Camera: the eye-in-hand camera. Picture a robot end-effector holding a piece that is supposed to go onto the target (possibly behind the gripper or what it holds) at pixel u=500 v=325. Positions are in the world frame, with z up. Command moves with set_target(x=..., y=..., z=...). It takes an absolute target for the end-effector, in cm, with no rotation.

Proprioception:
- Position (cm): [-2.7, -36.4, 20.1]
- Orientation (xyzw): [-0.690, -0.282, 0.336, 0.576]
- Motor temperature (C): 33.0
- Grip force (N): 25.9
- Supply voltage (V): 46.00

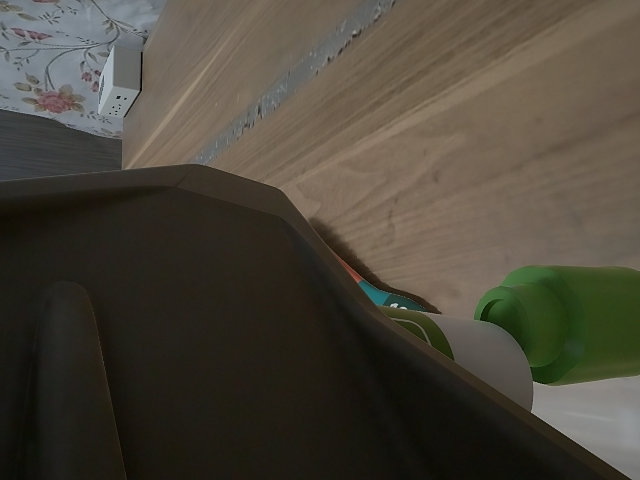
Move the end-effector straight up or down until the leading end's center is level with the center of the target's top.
set_target(x=-2.7, y=-36.4, z=19.9)
